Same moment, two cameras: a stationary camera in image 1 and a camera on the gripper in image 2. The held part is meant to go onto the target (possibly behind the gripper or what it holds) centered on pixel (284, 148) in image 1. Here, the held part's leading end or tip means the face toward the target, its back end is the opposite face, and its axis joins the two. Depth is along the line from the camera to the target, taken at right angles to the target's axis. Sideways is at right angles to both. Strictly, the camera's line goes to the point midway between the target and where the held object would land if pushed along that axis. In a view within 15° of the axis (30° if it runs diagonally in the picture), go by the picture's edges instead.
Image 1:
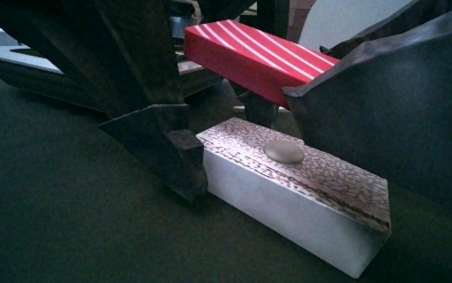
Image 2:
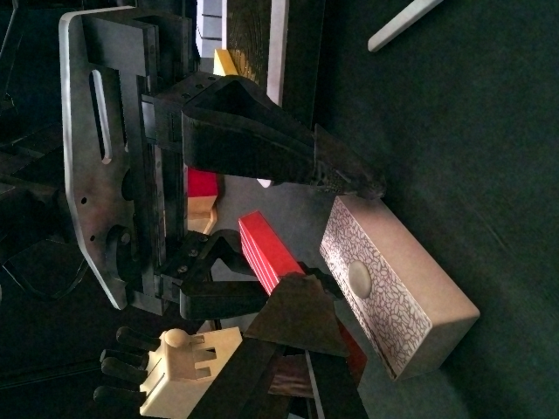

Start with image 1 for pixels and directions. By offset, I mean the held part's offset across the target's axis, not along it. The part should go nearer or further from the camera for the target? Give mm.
Further, 1.9 mm.

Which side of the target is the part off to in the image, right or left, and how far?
Left, 2.9 mm

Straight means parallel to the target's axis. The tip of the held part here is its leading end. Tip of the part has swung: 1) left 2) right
1

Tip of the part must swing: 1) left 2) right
2

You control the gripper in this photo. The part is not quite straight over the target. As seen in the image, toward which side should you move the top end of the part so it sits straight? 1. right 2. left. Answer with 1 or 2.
2

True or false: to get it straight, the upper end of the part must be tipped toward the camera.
False

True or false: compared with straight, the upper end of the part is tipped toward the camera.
True

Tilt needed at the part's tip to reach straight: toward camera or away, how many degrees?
Toward, 14°
